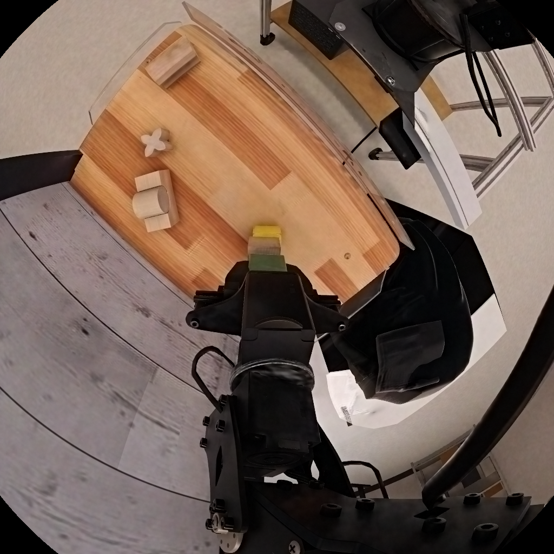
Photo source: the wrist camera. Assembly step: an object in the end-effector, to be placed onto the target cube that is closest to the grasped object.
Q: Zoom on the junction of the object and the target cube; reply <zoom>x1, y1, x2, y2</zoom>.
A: <zoom>210, 210, 310, 310</zoom>
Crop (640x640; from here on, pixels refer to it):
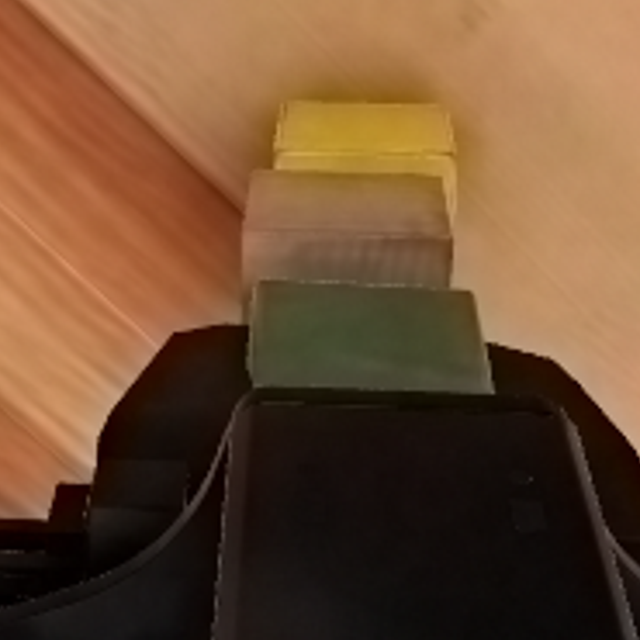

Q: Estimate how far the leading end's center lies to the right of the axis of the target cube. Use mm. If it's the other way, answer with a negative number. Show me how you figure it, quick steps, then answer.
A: Leading end at [358, 378], target cube at [343, 330]
Gap along the axis ≈ 16.4 mm
Pushed straight on, it lands at [357, 329]
Its miss has a component of 13.2 px to the right
Scale that way ≈ 7.01 px/mm
Offset = 13.2 / 7.01 = 1.9 mm
Answer: 1.9

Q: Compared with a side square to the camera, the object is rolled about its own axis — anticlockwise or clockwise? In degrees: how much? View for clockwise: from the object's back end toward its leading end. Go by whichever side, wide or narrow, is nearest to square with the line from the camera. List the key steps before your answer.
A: Across its leading end, its midline runs from [250, 372] to [465, 383]
Square to the camera, that would run from [250, 382] to [465, 373]
So it's rolled about 6° clockwise
Answer: 6° clockwise
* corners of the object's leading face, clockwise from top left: [254, 274], [476, 286], [454, 473], [246, 464]
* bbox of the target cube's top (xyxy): [238, 231, 455, 424]
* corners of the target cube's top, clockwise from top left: [240, 231], [455, 238], [441, 424], [238, 418]
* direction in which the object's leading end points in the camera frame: [-0.06, -0.53, 0.85]
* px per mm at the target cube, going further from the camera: 6.4
